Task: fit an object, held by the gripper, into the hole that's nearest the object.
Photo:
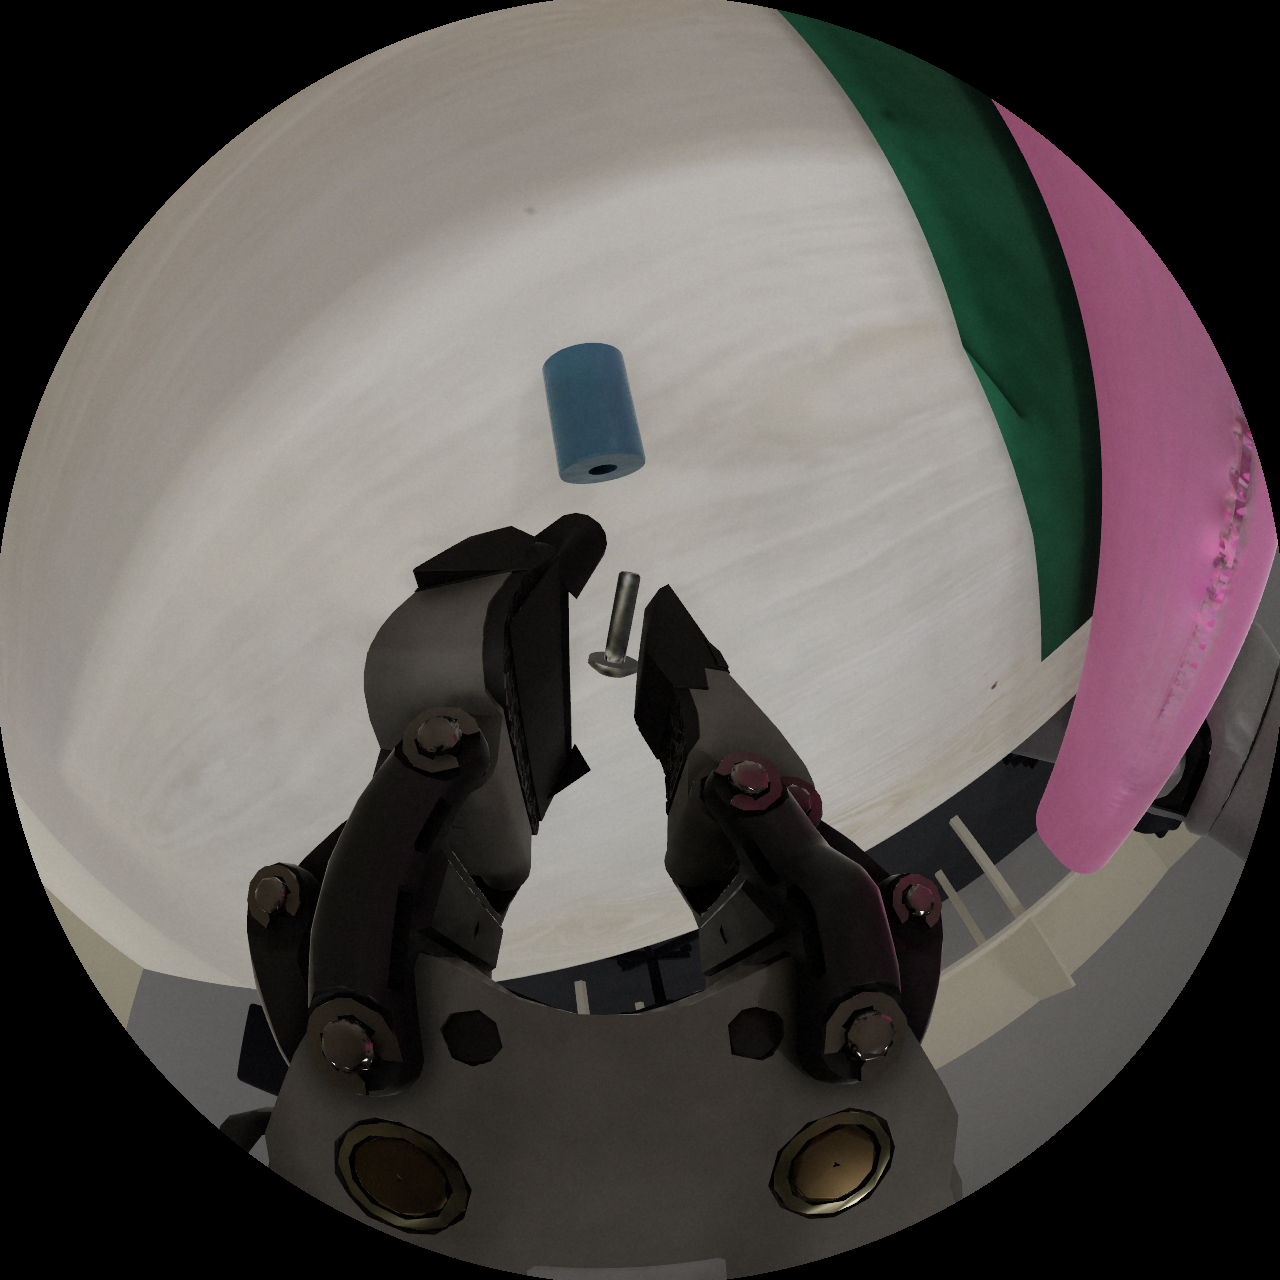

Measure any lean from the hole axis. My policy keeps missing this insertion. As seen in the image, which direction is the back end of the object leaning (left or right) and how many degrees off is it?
Left, 21 degrees

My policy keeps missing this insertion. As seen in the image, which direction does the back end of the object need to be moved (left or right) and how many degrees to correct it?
Right, 21 degrees

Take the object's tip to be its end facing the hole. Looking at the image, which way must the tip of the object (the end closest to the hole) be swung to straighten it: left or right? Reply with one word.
left

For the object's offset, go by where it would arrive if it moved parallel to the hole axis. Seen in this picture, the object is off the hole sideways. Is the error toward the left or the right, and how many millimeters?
Toward the right, 1.6 mm

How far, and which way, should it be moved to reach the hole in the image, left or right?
1.6 mm left

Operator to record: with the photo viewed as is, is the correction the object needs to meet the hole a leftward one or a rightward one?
Leftward

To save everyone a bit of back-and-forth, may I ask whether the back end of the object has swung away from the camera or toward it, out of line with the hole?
Away

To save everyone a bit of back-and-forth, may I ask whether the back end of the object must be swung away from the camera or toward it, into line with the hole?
Toward

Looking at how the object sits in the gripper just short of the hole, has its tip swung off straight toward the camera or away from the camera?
Its tip has swung 10° toward the camera.
